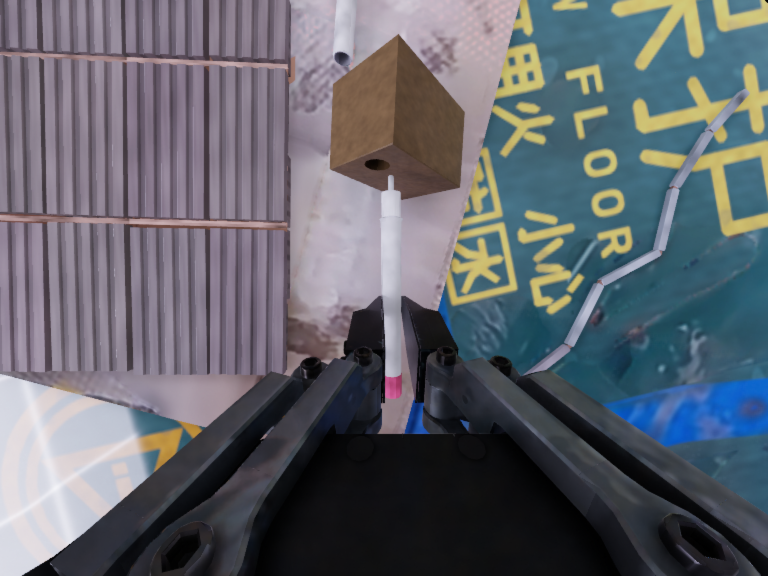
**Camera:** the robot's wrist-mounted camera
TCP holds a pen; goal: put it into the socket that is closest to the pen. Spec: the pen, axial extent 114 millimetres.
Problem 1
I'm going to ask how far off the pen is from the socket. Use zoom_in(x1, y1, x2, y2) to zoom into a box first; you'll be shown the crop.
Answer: zoom_in(310, 140, 440, 270)
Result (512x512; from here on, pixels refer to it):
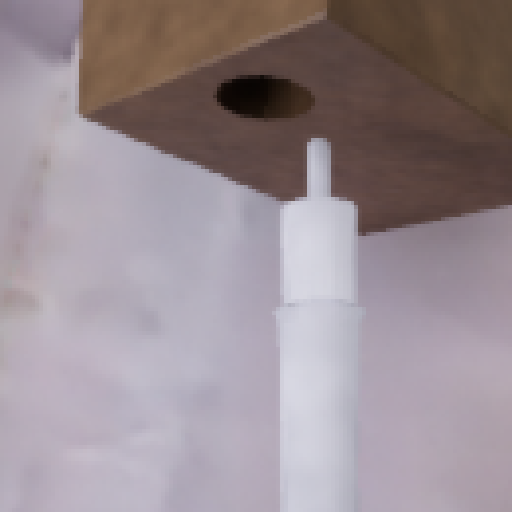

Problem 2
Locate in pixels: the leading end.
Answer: (318, 137)

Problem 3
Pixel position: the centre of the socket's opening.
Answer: (264, 98)

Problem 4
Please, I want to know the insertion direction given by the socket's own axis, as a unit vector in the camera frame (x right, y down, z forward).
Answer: [0.05, -1.00, -0.04]

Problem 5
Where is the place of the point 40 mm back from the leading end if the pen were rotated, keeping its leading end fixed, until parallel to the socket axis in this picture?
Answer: (302, 458)

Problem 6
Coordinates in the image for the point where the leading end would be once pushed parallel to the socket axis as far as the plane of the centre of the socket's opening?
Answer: (319, 107)

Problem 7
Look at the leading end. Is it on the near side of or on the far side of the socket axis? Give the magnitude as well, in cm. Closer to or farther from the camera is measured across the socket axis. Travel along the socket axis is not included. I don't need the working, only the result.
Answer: far side, 0.2 cm

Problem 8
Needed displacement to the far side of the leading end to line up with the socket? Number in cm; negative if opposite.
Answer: -0.2

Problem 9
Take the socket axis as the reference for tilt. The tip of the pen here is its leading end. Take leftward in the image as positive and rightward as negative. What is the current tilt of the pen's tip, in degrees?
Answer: 3°

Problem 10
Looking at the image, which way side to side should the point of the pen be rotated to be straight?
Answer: Right

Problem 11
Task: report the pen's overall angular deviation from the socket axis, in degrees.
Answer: 6 deg
